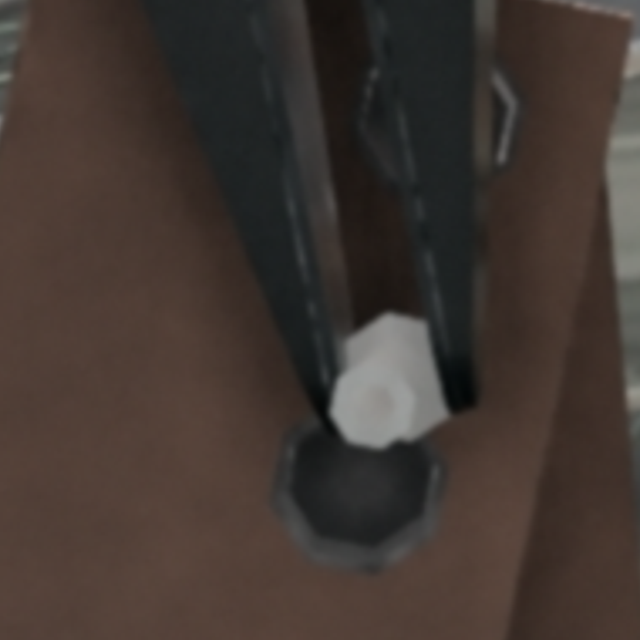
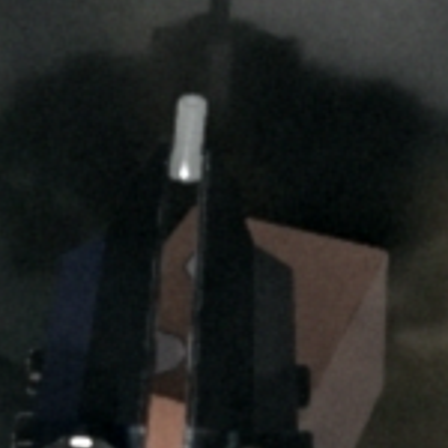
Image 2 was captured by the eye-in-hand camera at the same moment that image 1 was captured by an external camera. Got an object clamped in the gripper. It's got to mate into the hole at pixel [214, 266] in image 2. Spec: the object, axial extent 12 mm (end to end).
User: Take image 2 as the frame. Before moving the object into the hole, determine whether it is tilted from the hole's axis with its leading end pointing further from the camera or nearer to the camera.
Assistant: Nearer

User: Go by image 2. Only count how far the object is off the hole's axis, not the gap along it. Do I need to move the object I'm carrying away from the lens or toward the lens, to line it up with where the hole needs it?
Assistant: I need to move it away from the lens.

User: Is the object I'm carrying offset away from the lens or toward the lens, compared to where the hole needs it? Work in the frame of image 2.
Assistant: It's offset toward the lens.

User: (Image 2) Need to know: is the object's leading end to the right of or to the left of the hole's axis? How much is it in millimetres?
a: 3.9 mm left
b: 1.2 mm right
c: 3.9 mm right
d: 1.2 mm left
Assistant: a

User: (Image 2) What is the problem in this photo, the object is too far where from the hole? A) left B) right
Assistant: A

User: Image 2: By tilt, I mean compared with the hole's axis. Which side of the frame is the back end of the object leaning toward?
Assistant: Right
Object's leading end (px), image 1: (402, 373)
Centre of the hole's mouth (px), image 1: (359, 485)
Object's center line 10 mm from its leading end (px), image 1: (379, 399)
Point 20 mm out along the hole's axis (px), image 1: (357, 525)
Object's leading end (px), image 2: (184, 175)
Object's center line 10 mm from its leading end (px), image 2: (191, 115)
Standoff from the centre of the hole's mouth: 22.0 mm
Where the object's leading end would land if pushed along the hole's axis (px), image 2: (190, 295)
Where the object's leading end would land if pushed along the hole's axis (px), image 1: (398, 351)

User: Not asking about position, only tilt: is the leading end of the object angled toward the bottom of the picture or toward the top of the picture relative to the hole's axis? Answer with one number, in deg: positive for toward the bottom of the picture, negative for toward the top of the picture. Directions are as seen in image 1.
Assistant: -3.4

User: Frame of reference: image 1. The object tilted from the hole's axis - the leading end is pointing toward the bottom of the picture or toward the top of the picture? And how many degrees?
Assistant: Up, 3.4°
